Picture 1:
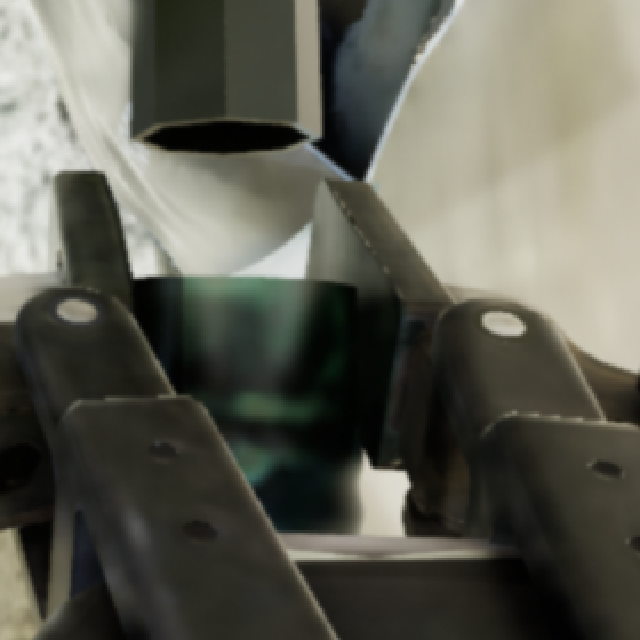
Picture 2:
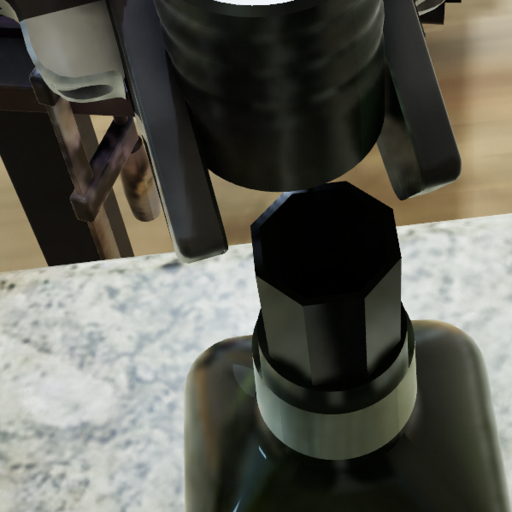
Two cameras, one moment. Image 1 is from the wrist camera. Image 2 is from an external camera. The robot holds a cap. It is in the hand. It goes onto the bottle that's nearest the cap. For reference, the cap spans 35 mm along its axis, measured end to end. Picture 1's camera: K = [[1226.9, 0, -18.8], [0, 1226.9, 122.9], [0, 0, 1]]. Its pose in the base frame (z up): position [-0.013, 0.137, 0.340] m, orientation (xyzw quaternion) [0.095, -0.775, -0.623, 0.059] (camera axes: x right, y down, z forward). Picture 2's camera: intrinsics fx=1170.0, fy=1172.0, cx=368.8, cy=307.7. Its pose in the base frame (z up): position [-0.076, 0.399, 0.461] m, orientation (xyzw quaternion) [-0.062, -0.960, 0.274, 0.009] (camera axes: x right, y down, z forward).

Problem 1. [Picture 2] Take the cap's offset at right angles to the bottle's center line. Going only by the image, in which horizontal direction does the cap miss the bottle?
Leftward
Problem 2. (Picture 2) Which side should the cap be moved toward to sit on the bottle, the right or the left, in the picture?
right
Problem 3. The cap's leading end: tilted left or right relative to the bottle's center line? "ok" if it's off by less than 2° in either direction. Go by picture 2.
ok
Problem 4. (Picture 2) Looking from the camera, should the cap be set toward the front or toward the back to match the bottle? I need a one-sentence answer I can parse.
It should be set toward the front.
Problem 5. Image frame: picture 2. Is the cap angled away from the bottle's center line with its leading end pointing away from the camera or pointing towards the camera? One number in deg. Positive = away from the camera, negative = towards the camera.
0.4
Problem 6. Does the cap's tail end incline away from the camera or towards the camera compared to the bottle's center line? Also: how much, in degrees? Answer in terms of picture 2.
0.4° towards
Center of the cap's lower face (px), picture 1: [228, 286]
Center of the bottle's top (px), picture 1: [224, 138]
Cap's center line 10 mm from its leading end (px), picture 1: [229, 369]
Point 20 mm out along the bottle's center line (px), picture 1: [227, 286]
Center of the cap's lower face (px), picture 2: [283, 110]
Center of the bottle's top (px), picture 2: [324, 241]
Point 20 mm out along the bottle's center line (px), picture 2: [318, 163]
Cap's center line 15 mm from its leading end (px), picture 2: [275, 39]
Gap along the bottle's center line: 21 mm
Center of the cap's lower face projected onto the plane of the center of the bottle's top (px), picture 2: [293, 195]
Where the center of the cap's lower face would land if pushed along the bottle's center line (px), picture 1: [225, 120]
